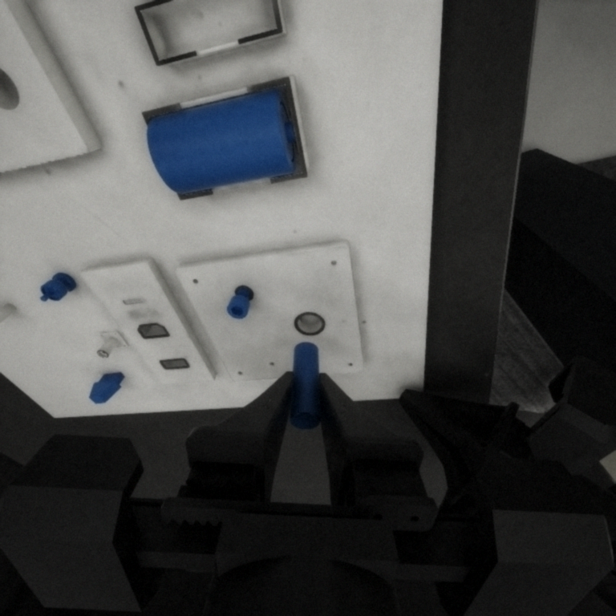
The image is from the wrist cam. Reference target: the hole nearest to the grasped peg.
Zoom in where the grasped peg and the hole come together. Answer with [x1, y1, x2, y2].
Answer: [220, 270, 400, 450]
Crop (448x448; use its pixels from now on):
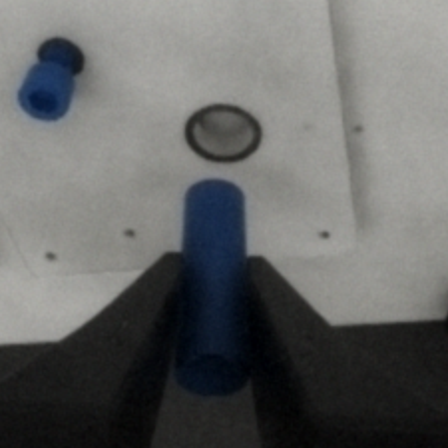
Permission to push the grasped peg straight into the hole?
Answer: No. Swing the grasped peg's tail end 3° left, pivoting on its leading end. Shift the grasped peg 0.5 mm right and 3.2 mm towards the camera. Then guide it straight in.
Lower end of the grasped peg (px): x=214, y=199
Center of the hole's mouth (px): x=223, y=134
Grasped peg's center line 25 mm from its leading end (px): x=212, y=277
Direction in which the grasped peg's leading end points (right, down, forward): [0.02, -0.63, 0.78]
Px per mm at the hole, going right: 3.6
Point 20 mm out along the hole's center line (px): x=218, y=184
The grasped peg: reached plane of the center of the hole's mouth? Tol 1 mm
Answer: No
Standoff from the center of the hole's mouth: 22.1 mm
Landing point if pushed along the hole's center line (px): x=220, y=142
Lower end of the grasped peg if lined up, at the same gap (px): x=217, y=190
